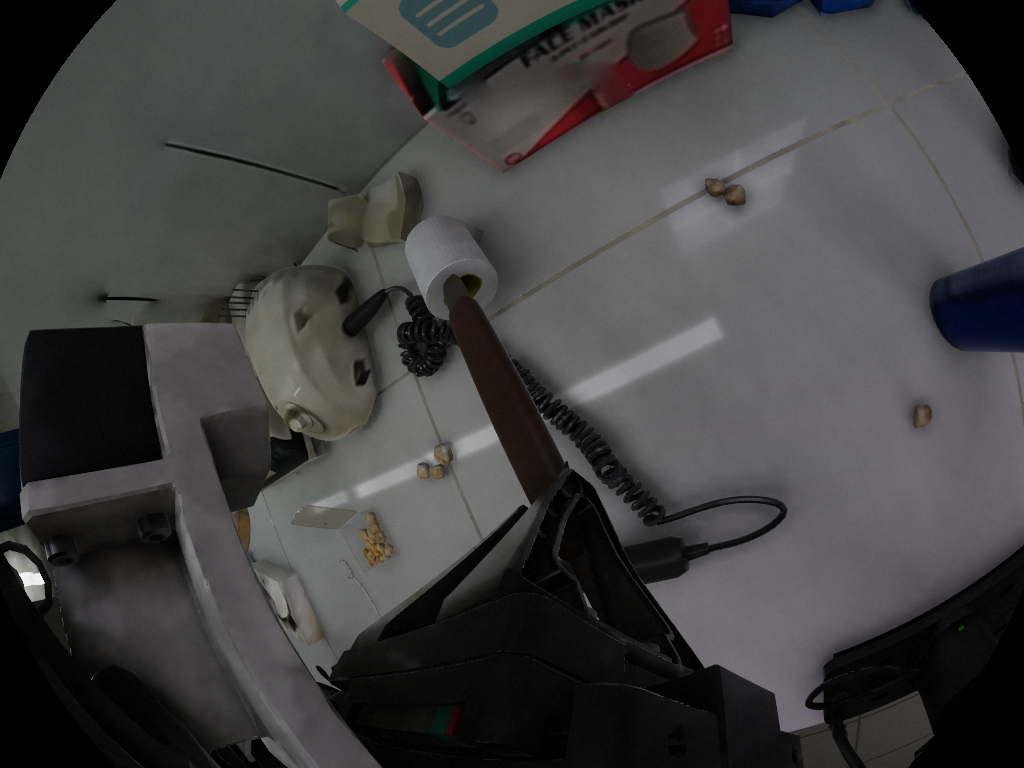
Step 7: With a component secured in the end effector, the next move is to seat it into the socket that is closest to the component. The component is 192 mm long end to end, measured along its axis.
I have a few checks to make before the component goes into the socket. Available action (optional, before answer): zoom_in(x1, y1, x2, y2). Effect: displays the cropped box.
zoom_in(360, 200, 530, 370)
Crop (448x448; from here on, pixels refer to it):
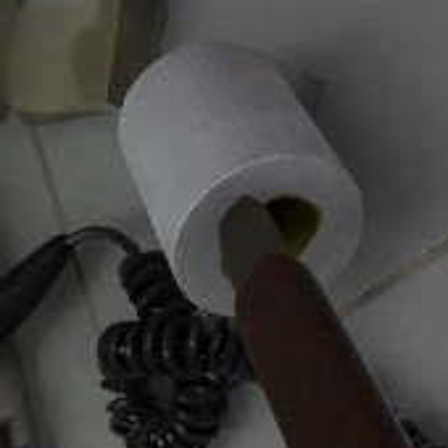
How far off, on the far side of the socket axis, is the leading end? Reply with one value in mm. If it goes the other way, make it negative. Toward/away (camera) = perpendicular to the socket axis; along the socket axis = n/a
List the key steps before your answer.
Leading end at [232, 209], socket at [271, 241]
Gap along the axis ≈ 1.1 mm
Pushed straight in, it lands at [230, 206]
Its miss has a component of 50.6 px to the near side
Scale that way ≈ 3.52 px/mm
Offset = 50.6 / 3.52 = 14.4 mm
Final answer: -14.4
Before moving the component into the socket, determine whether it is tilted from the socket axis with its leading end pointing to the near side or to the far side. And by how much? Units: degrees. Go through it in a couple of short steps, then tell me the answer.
Leading end at [232, 209]
50 mm back along its center line: [313, 378]
If it were straight, that would be at [320, 377]
The difference has a component of 2.7 px to the near side
At about 3.66 px/mm, that's 2.7 / 3.66 = 0.7 mm
Its back end leans asin(0.7 / 50) = 1° that way, so its leading end points to the far side
Final answer: Far side, 1°
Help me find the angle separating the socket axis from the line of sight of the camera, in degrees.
43°
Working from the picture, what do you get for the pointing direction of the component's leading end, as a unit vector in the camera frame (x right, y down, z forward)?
[-0.39, -0.76, 0.53]
